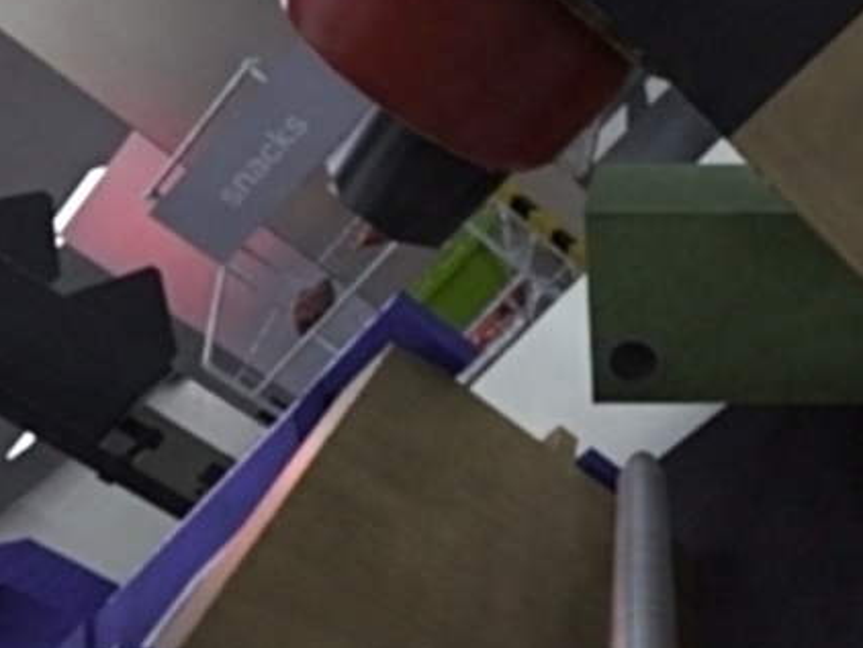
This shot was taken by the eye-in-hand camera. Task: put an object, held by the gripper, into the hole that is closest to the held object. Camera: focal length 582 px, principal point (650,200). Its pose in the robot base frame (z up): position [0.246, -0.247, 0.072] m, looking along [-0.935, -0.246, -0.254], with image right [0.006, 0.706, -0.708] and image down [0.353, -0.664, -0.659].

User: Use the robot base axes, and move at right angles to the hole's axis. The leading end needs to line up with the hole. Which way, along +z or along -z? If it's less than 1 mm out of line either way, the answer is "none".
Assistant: +z

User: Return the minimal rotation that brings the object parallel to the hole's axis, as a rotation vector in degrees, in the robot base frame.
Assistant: [0, 6, -7]

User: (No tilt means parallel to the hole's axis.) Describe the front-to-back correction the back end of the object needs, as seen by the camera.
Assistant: Leaning away from the camera

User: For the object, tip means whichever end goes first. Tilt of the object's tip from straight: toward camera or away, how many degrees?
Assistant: Away, 8.8°

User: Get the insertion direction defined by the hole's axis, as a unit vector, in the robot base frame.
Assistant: [-1.00, 0.00, 0.00]

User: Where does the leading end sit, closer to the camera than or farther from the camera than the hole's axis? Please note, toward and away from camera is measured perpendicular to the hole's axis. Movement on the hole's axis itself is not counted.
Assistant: farther

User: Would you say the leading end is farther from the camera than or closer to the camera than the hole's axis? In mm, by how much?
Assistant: 5.9 mm farther
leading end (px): (642,462)
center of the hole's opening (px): (632,361)
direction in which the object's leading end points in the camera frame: [-0.02, -0.21, 0.98]
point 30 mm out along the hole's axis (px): (628,481)

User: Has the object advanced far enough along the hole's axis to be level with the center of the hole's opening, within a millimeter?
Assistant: no
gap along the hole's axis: 20.2 mm
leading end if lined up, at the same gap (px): (630,435)
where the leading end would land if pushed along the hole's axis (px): (642,385)
